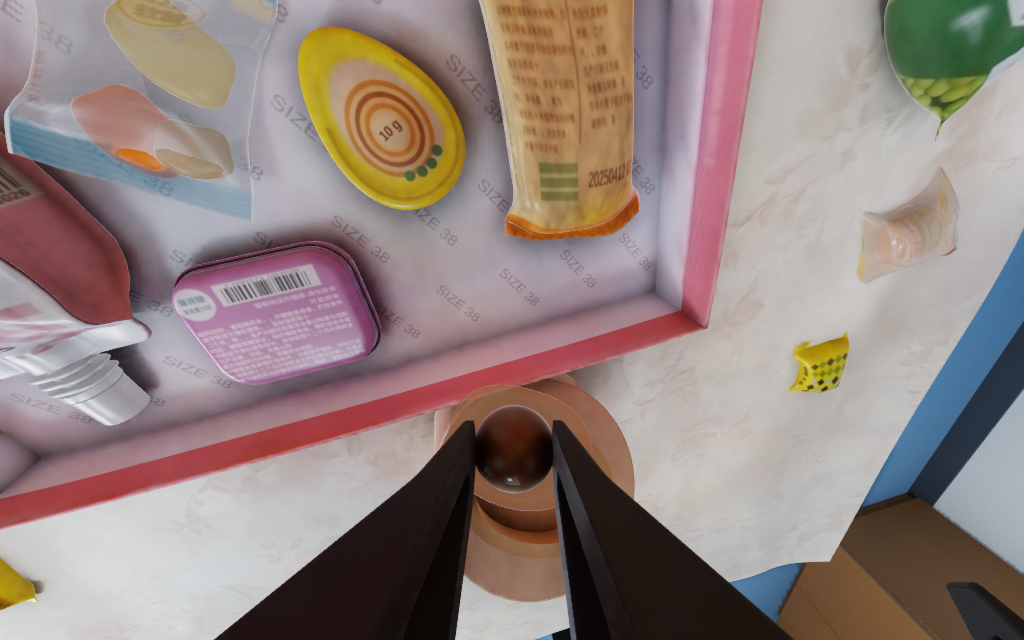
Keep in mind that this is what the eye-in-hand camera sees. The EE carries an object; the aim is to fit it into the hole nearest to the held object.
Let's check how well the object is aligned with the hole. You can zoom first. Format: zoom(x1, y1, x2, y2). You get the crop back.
zoom(320, 260, 680, 620)
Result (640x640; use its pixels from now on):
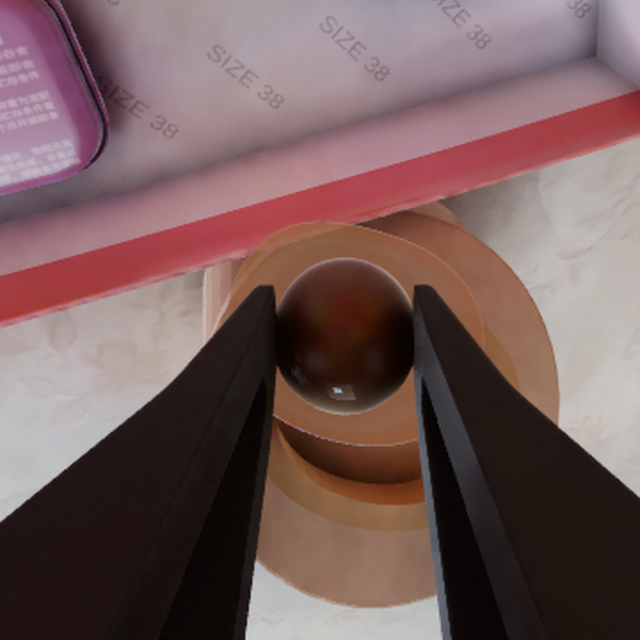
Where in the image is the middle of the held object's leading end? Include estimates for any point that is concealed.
(354, 324)
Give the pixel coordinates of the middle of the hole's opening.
(388, 398)
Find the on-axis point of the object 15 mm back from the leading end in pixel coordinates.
(354, 329)
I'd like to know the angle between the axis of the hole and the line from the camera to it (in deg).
21°
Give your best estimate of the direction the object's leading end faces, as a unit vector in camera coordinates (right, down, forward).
[0.02, 0.29, 0.96]
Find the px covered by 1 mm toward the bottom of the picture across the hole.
4.8
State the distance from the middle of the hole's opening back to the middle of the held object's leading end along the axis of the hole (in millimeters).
21.0 mm
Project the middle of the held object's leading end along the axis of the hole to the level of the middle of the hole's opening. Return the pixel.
(336, 308)
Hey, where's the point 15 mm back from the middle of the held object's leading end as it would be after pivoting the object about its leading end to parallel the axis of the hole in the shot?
(371, 339)
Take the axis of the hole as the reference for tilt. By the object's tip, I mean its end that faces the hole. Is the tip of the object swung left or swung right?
It's swung right.
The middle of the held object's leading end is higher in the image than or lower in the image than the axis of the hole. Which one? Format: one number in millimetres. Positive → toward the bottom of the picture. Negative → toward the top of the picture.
-19.5
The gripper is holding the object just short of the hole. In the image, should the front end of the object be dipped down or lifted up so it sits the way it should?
up
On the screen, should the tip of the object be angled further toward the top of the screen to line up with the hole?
Yes
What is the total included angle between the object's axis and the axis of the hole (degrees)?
13°
